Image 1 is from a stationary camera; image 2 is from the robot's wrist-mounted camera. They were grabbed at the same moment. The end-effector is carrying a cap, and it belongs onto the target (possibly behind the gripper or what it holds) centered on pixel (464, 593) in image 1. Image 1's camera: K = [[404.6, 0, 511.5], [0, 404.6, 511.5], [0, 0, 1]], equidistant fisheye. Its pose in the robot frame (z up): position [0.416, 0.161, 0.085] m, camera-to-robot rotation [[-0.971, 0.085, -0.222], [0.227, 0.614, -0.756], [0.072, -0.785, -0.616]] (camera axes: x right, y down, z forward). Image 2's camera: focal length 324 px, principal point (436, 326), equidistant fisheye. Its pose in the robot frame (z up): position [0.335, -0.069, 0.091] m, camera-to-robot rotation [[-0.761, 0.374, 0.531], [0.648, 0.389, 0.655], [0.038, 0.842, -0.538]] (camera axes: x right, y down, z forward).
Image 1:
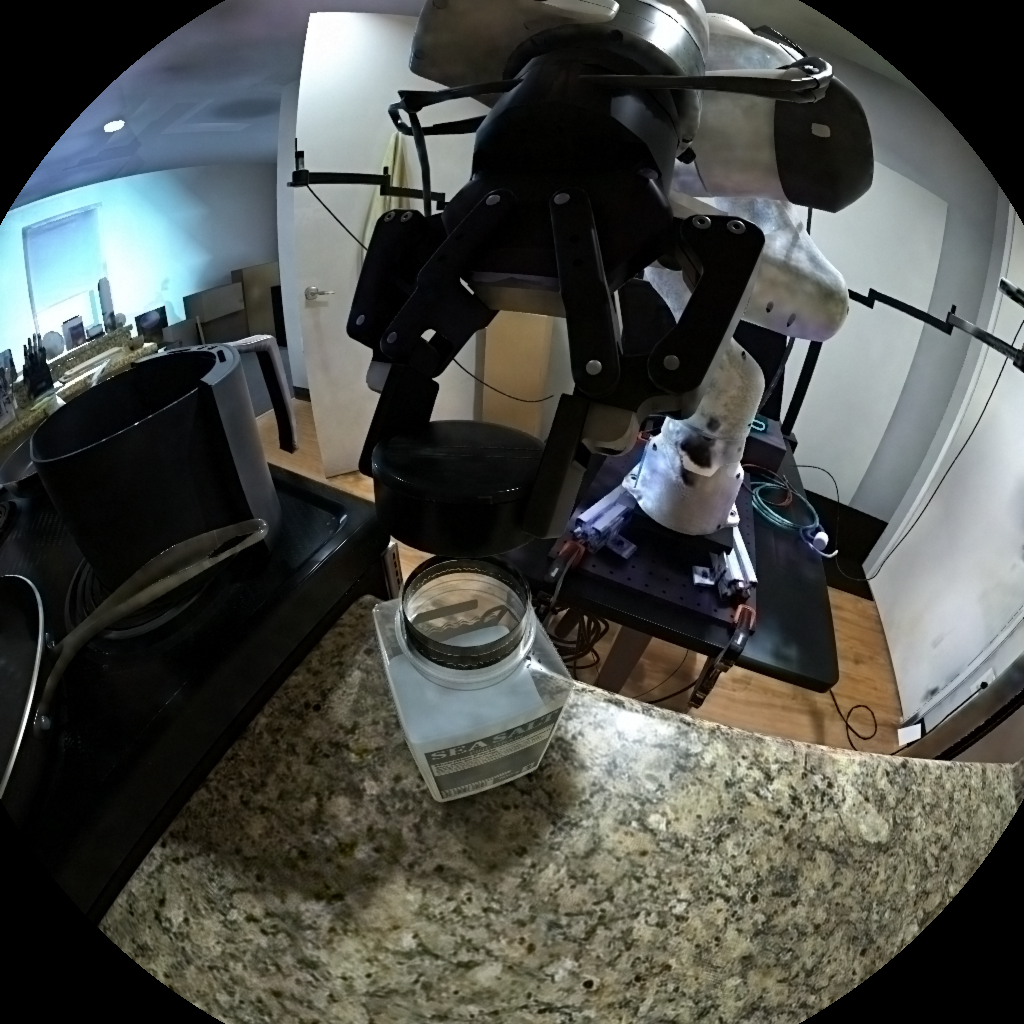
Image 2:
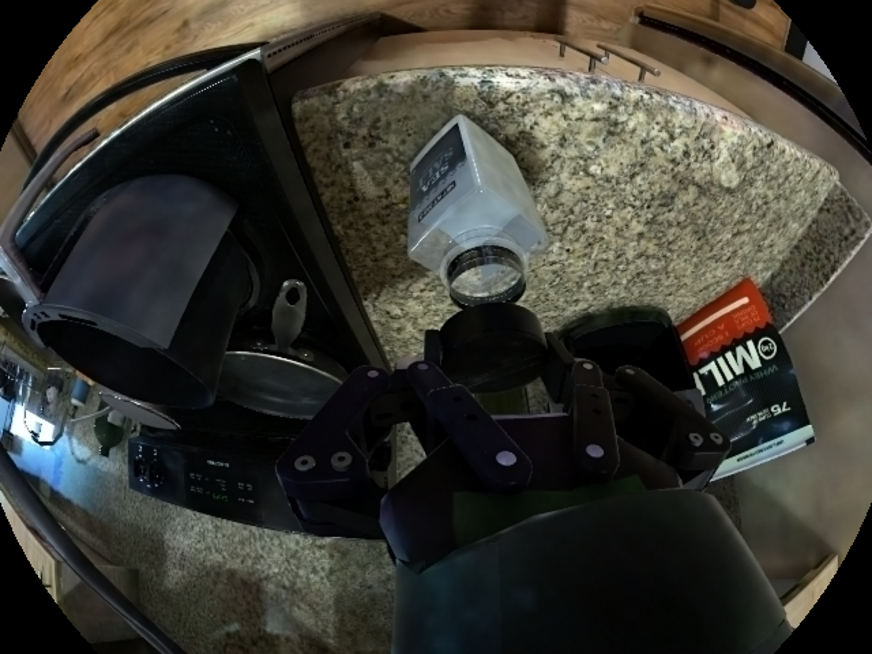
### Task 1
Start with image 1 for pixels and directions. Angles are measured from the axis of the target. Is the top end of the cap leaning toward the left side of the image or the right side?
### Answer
Right side

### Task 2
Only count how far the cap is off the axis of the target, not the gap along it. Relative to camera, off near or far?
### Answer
Far

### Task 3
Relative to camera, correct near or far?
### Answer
Near

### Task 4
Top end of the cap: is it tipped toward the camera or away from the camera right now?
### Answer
away

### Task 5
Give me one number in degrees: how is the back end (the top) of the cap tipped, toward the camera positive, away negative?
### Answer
-6°
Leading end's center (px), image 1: (462, 505)
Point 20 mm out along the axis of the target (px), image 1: (464, 554)
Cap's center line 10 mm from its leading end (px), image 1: (463, 476)
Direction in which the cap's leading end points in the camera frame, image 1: [-0.10, 0.85, 0.52]
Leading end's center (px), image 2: (490, 337)
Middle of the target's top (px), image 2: (488, 291)
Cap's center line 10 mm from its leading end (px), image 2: (492, 353)
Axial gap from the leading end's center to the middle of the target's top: 35.2 mm
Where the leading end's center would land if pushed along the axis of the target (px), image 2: (482, 285)
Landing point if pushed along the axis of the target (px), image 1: (463, 580)

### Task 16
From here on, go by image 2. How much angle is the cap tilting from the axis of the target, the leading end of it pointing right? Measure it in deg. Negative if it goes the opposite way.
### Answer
0
